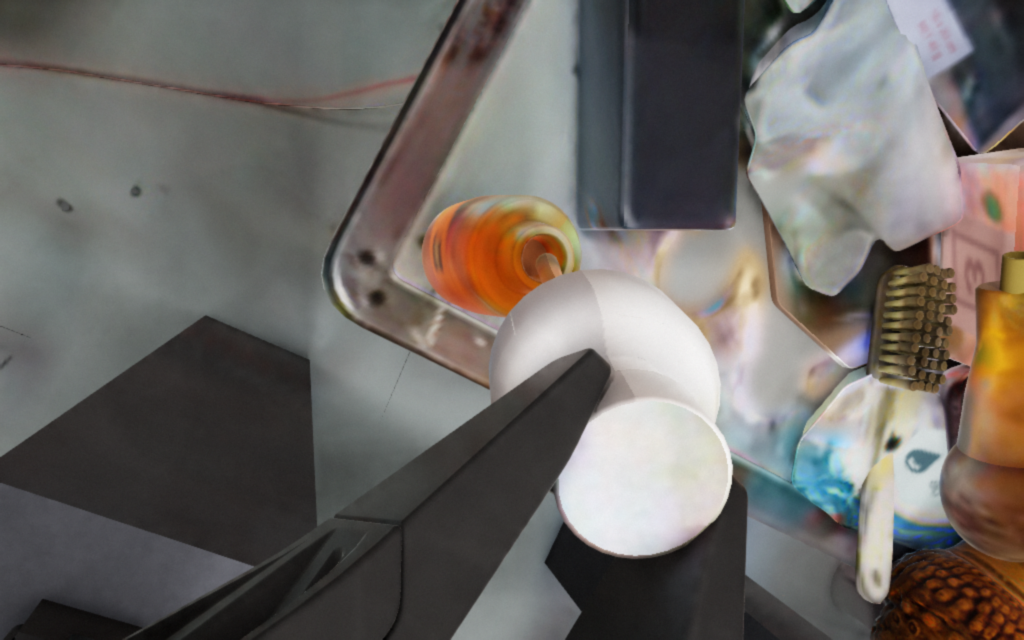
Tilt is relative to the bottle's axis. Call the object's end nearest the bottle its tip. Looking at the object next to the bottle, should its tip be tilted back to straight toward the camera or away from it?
Its tip should be tilted back toward the camera.
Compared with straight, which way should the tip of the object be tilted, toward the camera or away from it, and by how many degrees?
Toward the camera, 13°
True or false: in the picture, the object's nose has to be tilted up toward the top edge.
False
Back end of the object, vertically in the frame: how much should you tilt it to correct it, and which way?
10°, up
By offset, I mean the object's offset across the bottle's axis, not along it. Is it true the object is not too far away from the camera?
Yes
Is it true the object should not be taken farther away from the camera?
No
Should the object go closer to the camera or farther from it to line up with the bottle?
Farther
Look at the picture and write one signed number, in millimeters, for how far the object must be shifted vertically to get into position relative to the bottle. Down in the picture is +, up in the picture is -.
-1.6 mm
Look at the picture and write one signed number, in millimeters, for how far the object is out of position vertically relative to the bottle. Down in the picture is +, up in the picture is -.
+1.6 mm
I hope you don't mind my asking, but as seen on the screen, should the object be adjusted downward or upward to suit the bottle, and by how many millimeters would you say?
Upward, 1.6 mm
